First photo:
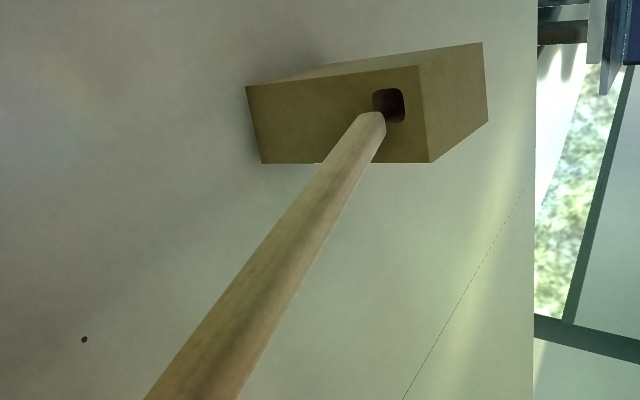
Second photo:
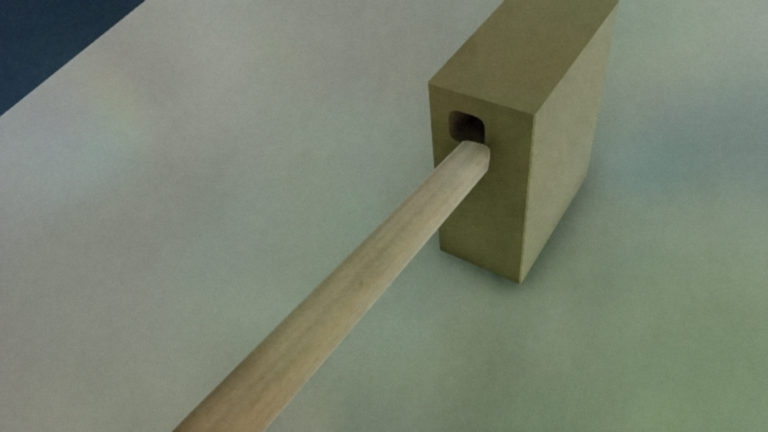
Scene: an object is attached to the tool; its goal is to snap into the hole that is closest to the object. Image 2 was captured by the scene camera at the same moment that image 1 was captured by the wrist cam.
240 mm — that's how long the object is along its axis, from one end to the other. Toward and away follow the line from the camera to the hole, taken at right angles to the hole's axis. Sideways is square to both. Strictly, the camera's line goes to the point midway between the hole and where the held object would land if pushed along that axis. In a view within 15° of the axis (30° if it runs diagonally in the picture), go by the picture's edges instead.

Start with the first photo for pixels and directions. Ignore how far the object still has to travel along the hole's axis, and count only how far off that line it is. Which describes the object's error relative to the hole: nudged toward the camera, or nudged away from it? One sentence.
It's nudged away from the camera.
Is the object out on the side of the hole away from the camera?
Yes
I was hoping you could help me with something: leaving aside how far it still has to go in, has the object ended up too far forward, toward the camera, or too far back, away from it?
back
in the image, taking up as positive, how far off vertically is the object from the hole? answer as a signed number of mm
-2.7 mm
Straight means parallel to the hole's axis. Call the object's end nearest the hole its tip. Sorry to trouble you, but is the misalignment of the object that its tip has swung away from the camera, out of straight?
Yes
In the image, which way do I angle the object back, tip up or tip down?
Tip down
